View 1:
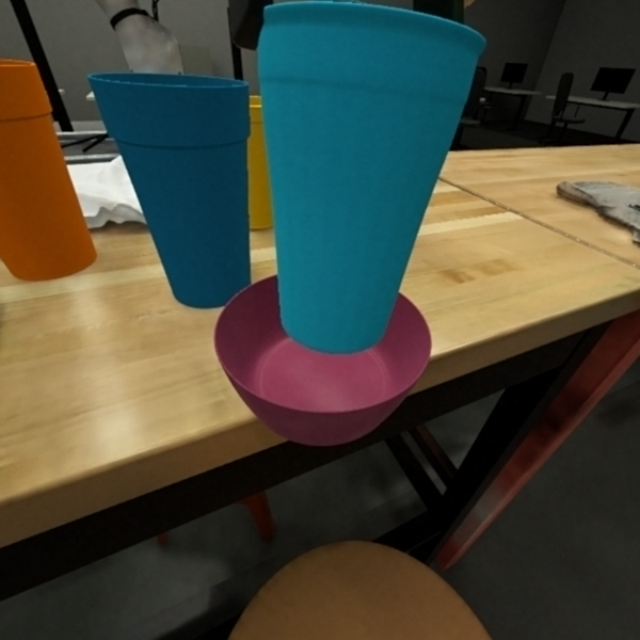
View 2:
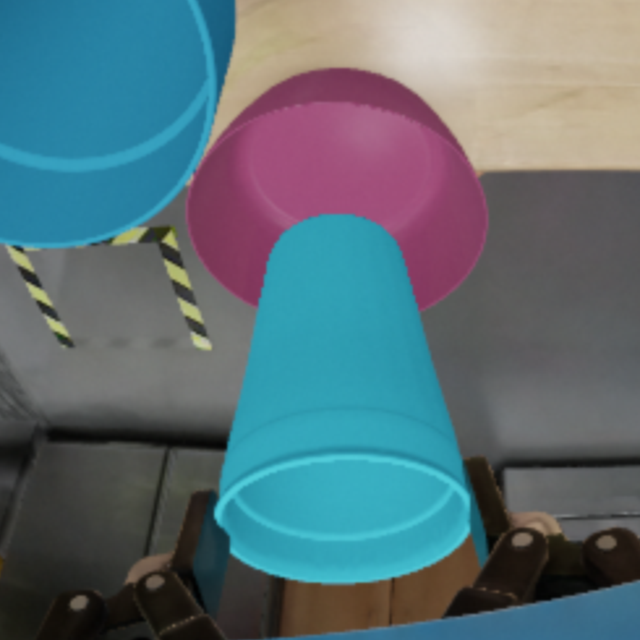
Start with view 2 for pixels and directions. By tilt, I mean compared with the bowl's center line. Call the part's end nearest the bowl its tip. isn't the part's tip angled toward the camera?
no

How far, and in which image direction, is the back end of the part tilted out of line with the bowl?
4° to the right

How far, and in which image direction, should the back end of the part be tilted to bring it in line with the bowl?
4° to the left

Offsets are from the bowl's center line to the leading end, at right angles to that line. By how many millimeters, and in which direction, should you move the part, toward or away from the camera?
11 mm toward the camera

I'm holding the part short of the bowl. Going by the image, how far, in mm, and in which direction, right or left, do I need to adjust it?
1 mm, left

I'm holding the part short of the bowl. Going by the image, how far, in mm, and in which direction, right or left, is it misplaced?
1 mm, right

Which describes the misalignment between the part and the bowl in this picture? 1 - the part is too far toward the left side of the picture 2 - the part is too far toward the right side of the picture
2
